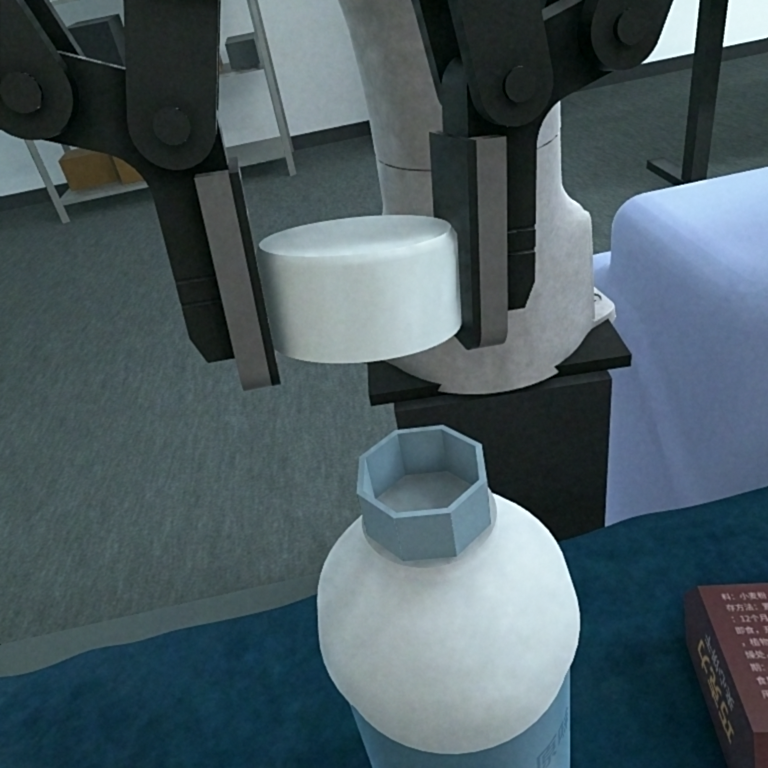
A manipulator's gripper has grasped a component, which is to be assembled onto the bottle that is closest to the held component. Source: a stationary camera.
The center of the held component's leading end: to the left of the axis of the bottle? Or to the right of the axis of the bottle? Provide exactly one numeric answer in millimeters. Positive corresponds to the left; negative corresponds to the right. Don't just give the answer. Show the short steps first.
Leading end at [365, 326], bottle at [420, 468]
Gap along the axis ≈ 38.7 mm
Pushed straight on, it lands at [396, 475]
Its miss has a component of 24.8 px to the left
Scale that way ≈ 4.49 px/mm
Offset = 24.8 / 4.49 = 5.5 mm
=> 5.5
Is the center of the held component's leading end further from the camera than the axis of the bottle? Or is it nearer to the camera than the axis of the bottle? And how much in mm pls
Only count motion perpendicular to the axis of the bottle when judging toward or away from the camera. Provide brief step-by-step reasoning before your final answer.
Leading end at [365, 326], bottle at [420, 468]
Gap along the axis ≈ 38.7 mm
Pushed straight on, it lands at [396, 475]
Its miss has a component of 2.5 px nearer to the camera
Scale that way ≈ 3.09 px/mm
Offset = 2.5 / 3.09 = 0.8 mm
=> 0.8 mm nearer
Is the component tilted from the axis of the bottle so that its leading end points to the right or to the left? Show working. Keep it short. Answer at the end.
Leading end at [365, 326]
10 mm back along its center line: [359, 274]
If it were straight, that would be at [355, 279]
The difference has a component of 4.8 px to the right
At about 5.53 px/mm, that's 4.8 / 5.53 = 0.9 mm
Its top leans asin(0.9 / 10) = 5° that way, so its leading end points to the left
=> Left
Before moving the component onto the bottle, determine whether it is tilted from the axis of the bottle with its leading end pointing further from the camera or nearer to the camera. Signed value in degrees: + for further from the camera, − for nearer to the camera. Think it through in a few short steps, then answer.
Leading end at [365, 326]
10 mm back along its center line: [359, 274]
If it were straight, that would be at [355, 279]
The difference has a component of 4.7 px further from the camera
At about 2.41 px/mm, that's 4.7 / 2.41 = 2.0 mm
Its top leans asin(2.0 / 10) = 12° that way, so its leading end points nearer to the camera
=> -12
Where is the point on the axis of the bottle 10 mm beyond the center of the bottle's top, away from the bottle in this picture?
[414, 434]
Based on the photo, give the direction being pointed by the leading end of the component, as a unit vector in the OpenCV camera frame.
[0.09, 0.91, 0.40]
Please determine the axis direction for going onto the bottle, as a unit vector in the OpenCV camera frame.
[0.16, 0.80, 0.57]
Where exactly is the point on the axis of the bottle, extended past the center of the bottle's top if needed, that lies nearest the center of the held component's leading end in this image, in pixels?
[393, 319]
